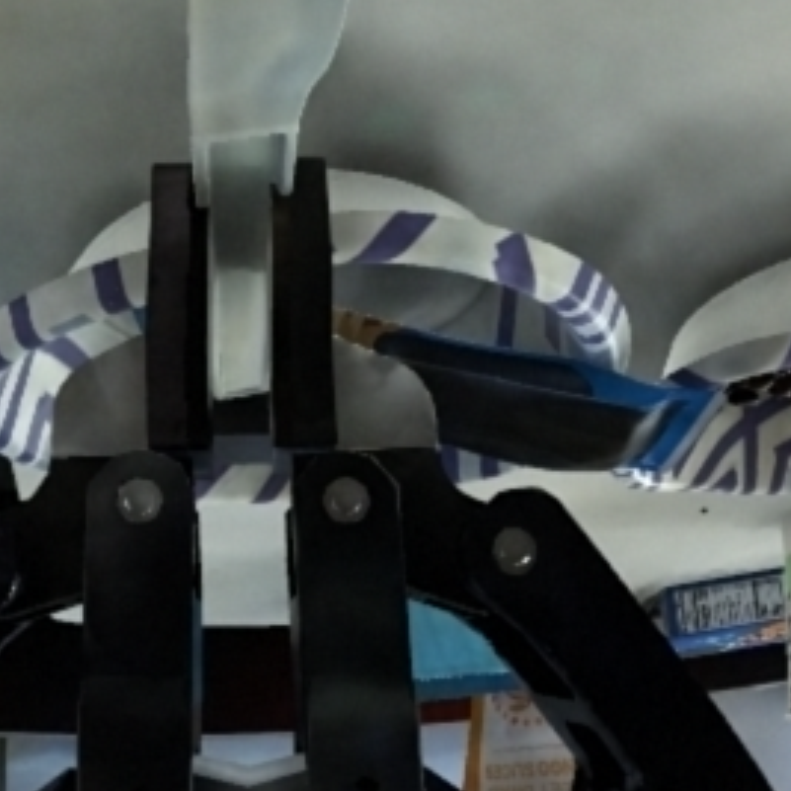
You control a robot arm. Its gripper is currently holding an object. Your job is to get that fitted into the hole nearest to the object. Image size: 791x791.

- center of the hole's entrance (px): (241, 394)
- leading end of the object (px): (242, 390)
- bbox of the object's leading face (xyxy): [213, 381, 272, 400]
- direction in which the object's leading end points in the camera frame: [-0.01, 0.46, 0.89]
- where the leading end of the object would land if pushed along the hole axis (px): (242, 402)
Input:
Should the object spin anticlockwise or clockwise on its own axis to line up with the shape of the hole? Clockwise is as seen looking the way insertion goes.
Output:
clockwise
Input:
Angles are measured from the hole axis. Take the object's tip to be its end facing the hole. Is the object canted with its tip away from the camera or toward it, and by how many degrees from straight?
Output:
Tip toward the camera, 2°
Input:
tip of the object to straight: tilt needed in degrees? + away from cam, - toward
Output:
+2°
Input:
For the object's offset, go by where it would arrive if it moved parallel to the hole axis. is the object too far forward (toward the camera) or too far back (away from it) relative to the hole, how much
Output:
too far forward, 1.6 mm
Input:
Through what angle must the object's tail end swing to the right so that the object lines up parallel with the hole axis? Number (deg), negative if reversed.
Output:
-1
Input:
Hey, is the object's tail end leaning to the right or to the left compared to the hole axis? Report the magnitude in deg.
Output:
1 deg right
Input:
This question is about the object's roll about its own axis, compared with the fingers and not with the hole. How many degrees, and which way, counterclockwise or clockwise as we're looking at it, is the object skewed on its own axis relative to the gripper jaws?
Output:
9 degrees counterclockwise
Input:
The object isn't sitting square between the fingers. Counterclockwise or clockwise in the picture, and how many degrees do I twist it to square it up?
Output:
Clockwise, 9°
